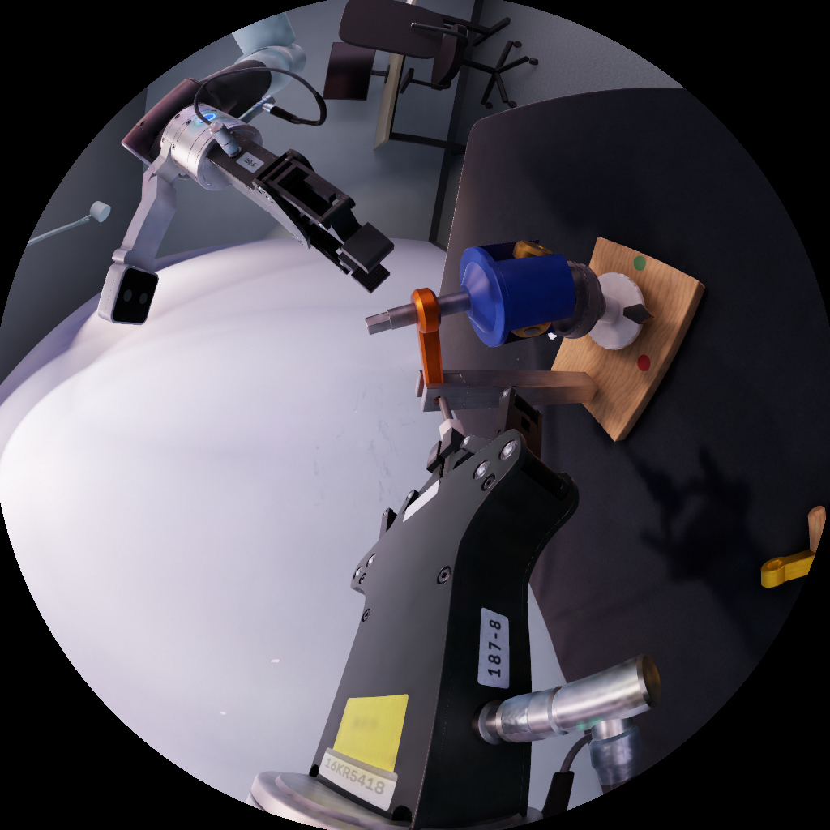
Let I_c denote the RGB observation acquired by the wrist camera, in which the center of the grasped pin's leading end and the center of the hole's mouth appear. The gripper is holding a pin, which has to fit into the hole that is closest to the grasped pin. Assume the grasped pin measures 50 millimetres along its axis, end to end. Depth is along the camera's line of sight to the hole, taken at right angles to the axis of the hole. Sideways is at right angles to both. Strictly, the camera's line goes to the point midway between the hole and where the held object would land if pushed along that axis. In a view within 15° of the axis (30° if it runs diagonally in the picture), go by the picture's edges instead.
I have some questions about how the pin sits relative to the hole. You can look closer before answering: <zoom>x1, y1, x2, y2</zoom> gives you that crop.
<zoom>400, 350, 500, 450</zoom>
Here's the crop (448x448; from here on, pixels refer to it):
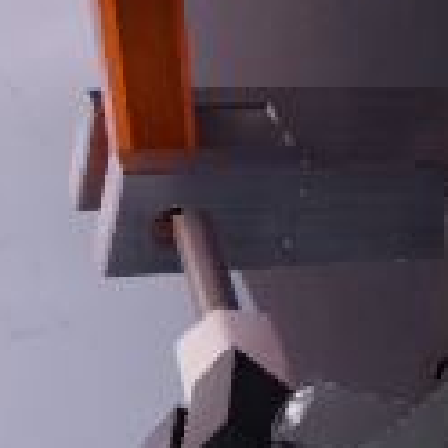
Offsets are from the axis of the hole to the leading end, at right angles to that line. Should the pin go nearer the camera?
No
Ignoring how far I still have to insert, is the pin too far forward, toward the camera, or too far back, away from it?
It's too far forward.
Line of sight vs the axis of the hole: 43°
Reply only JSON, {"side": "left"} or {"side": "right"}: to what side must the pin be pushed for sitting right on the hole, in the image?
{"side": "left"}
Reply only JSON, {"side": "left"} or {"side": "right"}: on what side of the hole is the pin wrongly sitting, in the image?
{"side": "right"}
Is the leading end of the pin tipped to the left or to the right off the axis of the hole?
Right
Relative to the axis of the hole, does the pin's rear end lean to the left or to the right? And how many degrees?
6° left
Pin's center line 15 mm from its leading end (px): (210, 284)
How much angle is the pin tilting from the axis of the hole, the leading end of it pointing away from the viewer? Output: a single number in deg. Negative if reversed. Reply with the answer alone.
8
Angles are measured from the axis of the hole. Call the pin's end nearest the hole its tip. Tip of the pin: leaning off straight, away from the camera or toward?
Away
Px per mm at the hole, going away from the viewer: 4.9
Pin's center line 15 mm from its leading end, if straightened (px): (225, 291)
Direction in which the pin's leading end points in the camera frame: [-0.09, -0.60, 0.79]
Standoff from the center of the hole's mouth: 4 mm
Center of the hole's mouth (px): (174, 224)
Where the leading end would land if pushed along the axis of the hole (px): (183, 204)
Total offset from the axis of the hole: 4 mm
